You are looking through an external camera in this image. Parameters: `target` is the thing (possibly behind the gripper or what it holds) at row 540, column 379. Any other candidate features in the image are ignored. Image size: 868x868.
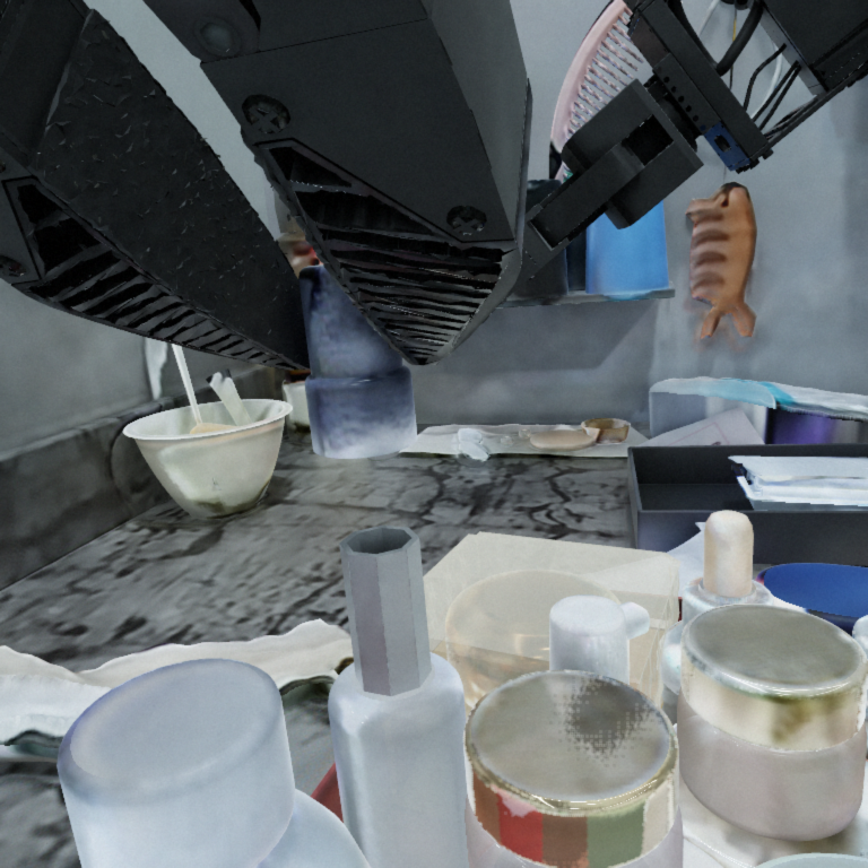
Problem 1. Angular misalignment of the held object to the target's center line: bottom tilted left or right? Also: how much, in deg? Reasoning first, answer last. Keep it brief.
Bottom at (365, 442)
20 mm back along its center line: (354, 343)
If it were straight, that would be at (354, 343)
The difference has a component of 0.2 px left
At about 5.18 px/mm, that's 0.2 / 5.18 = 0.0 mm
Its tail end leans asin(0.0 / 20) = 0° that way
=> 0°
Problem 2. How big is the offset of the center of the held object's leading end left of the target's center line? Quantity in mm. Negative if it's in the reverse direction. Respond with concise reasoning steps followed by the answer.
Bottom at (365, 442), target at (379, 540)
Gap along the axis ≈ 19.9 mm
Pushed straight on, it lands at (375, 534)
Its miss has a component of 2.8 px left
Scale that way ≈ 4.87 px/mm
Offset = 2.8 / 4.87 = 0.6 mm
=> +0.6
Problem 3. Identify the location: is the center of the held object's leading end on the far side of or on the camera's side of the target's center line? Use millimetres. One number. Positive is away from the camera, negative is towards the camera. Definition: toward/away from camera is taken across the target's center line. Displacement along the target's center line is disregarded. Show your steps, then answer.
Bottom at (365, 442), target at (379, 540)
Gap along the axis ≈ 19.9 mm
Pushed straight on, it lands at (375, 534)
Its miss has a component of 6.0 px away from the camera
Scale that way ≈ 1.86 px/mm
Offset = 6.0 / 1.86 = 3.2 mm
=> +3.2
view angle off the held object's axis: 75°
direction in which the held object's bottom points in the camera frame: [0.08, 0.96, 0.26]
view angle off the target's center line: 67°
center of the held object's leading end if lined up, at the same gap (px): (368, 446)
